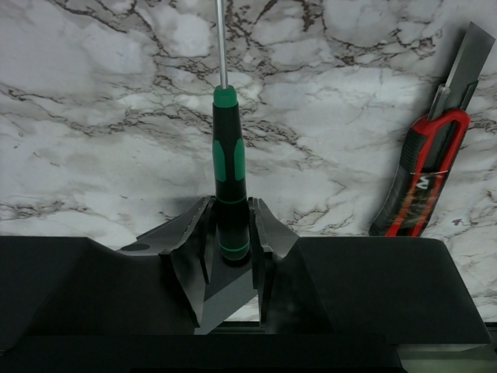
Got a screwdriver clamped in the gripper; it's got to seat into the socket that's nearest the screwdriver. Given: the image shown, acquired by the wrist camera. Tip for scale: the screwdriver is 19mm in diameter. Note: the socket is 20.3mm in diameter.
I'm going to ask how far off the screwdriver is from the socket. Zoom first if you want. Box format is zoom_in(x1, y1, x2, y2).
zoom_in(170, 150, 300, 280)
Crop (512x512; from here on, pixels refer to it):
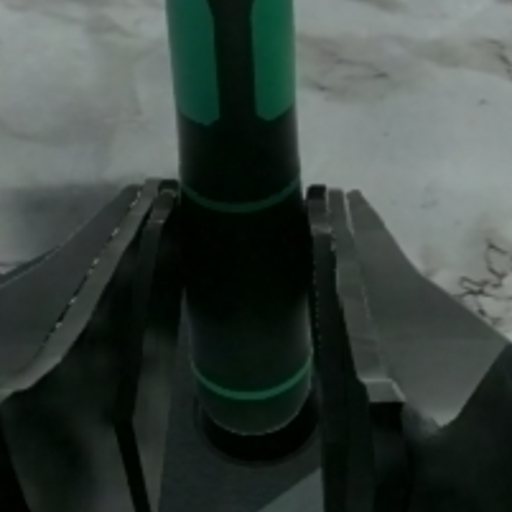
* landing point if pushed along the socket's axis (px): [255, 418]
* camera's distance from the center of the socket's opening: 18.1 cm
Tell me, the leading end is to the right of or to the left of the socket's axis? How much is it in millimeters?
left, 0.7 mm
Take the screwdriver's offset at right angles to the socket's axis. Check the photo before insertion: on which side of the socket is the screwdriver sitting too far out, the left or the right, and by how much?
The left, 0.7 mm
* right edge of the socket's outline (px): [319, 403]
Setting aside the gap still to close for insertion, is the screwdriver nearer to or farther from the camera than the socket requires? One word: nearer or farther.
nearer
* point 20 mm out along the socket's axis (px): [254, 330]
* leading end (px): [254, 395]
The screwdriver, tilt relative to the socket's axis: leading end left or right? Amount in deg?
0°
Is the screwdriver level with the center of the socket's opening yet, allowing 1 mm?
no
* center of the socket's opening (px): [259, 408]
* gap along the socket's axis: 6.5 mm
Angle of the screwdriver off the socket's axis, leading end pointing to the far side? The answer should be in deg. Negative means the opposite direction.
-1
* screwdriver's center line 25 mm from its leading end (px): [247, 289]
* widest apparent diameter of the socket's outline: 121 px
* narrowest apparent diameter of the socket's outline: 101 px
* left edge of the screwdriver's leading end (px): [201, 399]
